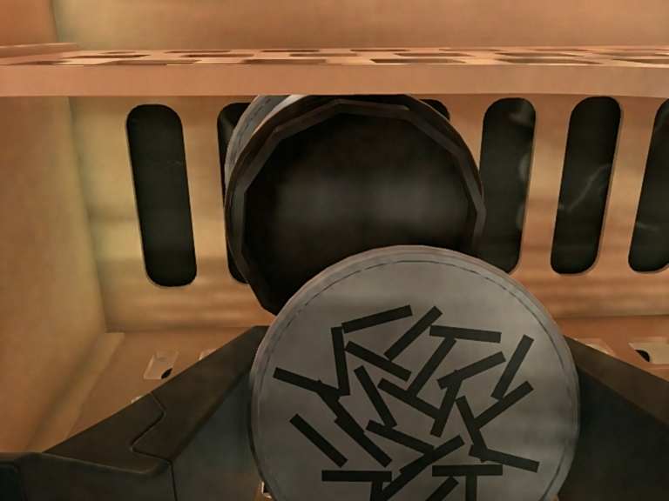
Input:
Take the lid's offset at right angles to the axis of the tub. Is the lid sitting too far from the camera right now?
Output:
Yes
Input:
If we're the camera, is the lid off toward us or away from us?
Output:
away from us
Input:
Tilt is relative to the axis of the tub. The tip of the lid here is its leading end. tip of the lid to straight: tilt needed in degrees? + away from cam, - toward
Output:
-19°
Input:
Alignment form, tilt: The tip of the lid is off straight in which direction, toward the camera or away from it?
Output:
The tip is off straight by 19° away from the camera.
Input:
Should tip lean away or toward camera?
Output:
toward
